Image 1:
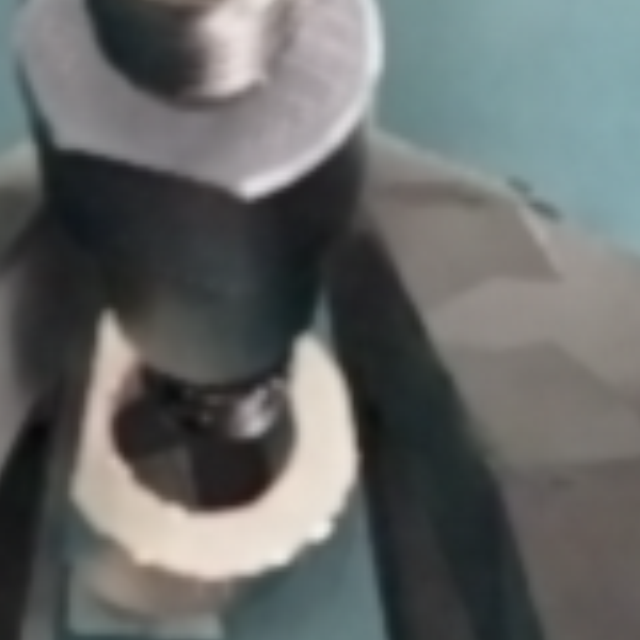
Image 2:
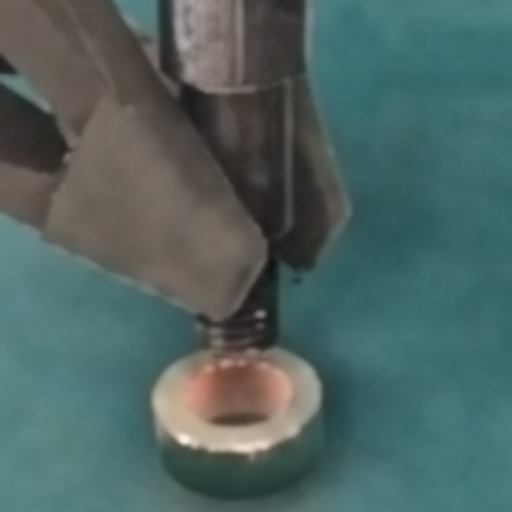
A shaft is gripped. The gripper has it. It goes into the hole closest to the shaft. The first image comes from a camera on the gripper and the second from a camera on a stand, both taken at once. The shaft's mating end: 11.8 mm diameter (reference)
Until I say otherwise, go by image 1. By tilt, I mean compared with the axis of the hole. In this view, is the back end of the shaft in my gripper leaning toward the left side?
Yes
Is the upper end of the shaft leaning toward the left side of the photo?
Yes
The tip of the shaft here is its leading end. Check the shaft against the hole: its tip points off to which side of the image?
Right
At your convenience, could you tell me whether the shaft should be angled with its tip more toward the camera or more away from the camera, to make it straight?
Toward
